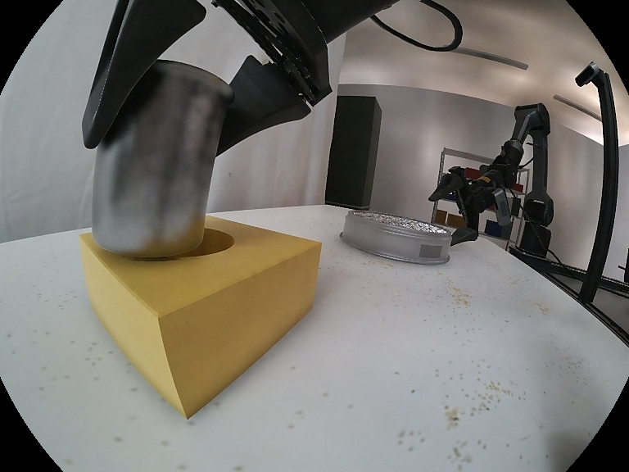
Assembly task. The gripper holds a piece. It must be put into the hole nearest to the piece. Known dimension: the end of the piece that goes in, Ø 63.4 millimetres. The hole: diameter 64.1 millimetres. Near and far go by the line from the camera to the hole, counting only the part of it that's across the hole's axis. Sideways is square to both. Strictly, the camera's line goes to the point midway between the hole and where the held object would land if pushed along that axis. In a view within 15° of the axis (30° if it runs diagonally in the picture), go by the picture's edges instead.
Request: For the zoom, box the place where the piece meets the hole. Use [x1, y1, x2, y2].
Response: [10, 20, 310, 320]
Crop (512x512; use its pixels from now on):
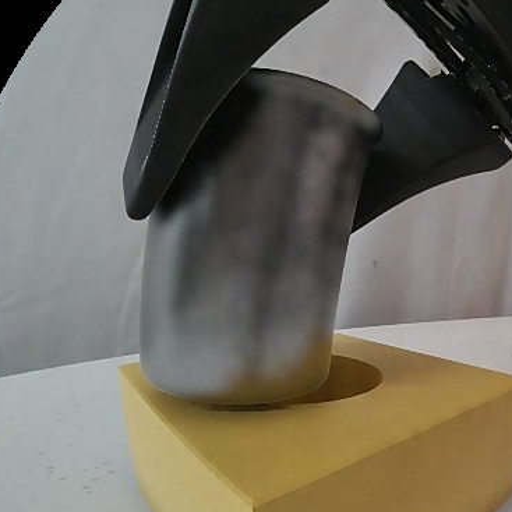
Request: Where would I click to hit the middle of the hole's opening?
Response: (293, 372)
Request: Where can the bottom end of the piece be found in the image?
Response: (234, 374)
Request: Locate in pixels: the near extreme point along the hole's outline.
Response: (302, 404)
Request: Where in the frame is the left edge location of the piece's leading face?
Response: (146, 369)
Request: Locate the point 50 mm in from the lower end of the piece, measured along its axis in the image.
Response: (252, 210)
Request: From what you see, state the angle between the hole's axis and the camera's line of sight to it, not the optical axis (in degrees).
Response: 74.6 degrees
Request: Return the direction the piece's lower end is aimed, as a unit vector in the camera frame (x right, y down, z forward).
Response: [-0.19, 0.97, 0.18]
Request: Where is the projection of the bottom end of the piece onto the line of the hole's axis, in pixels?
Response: (293, 365)
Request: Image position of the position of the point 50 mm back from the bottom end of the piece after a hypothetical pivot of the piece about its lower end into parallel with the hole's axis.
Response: (241, 209)
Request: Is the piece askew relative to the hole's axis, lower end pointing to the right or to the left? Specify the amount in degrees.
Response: left, 4.1 degrees
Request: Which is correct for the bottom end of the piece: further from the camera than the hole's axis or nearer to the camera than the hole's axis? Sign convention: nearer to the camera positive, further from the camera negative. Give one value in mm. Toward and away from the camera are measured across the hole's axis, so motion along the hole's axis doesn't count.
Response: 9
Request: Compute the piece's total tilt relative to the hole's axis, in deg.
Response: 4.1 degrees
